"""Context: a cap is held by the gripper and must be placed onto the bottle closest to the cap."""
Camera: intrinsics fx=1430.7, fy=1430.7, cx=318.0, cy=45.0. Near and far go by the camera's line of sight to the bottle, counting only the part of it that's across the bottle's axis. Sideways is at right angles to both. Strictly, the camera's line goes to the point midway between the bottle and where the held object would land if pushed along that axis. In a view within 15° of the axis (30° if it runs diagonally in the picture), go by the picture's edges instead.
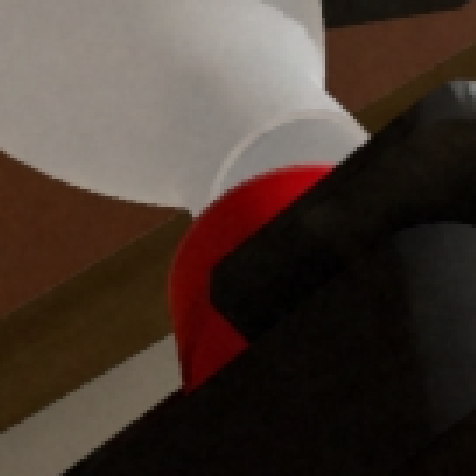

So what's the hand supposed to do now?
Tilt the cap's back end 14 degrees right and 10 degrees away from the camera, pivoting on its leading end. Move the cap 5.8 mm right and 7.7 mm away from the camera. Then guide it straight on.
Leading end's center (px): (303, 278)
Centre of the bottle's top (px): (295, 193)
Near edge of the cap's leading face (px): (231, 185)
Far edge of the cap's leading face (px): (369, 362)
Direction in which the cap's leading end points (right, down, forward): [-0.17, -0.44, 0.88]
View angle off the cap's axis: 37 degrees
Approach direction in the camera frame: [-0.45, -0.41, 0.79]
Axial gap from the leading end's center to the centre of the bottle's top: 21.0 mm
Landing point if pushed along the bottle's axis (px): (231, 188)
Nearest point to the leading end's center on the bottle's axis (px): (372, 281)
